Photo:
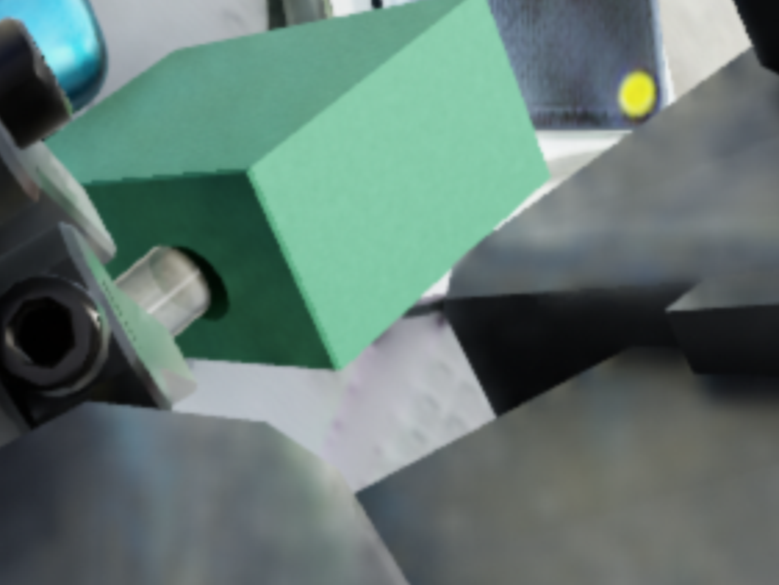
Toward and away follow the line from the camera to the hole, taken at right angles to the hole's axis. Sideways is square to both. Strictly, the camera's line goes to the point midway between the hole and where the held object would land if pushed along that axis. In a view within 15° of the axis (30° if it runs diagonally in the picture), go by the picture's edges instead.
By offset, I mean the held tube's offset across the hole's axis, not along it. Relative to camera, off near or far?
Near
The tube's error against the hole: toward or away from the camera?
Toward
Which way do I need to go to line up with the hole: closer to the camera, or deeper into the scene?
Deeper into the scene.
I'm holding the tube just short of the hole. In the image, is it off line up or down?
up
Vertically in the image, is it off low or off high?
High
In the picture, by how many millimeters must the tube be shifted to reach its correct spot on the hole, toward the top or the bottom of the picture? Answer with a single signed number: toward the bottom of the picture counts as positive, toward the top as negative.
+1.8 mm
